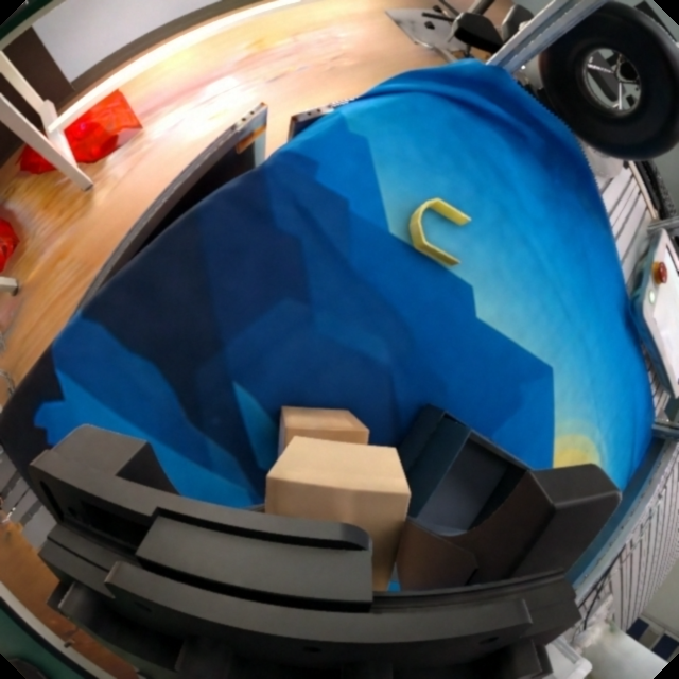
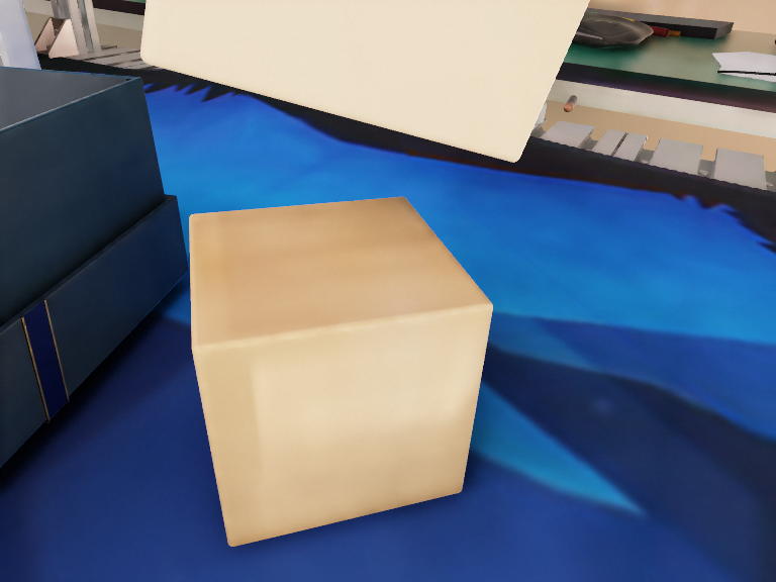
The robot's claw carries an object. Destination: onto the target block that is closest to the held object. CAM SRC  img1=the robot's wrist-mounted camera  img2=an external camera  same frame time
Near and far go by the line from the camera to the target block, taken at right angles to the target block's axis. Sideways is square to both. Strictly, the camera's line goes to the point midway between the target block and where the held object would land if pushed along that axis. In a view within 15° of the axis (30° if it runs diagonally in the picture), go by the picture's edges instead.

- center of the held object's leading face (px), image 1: (339, 488)
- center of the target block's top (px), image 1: (324, 466)
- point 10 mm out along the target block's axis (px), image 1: (327, 472)
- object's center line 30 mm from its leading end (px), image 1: (335, 512)
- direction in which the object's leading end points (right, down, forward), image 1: [0.06, 0.01, 1.00]
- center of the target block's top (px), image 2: (324, 253)
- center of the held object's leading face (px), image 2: (318, 76)
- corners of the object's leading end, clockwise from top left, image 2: (158, 5), (408, 82), (519, 165), (138, 63)
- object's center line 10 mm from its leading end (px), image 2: (333, 21)
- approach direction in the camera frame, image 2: [-0.04, 0.84, 0.54]
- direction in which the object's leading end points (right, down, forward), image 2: [-0.32, 0.84, 0.44]
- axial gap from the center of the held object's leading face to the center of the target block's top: 40.2 mm
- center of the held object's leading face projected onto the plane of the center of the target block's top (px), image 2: (323, 260)
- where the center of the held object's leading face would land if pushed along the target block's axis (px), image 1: (326, 462)

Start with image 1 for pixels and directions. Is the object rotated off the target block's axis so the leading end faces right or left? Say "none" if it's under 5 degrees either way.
right

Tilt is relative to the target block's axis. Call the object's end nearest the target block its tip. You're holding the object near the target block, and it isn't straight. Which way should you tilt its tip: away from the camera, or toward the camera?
toward

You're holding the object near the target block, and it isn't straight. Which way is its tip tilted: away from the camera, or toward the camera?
away

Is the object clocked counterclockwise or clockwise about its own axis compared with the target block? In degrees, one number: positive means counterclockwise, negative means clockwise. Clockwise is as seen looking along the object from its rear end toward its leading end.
-1

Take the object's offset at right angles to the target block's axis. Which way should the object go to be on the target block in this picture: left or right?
left

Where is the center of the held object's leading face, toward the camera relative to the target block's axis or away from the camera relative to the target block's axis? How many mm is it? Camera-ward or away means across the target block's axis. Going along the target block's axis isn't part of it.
toward, 2.7 mm

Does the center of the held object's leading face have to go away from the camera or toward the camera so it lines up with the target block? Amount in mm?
away, 2.7 mm
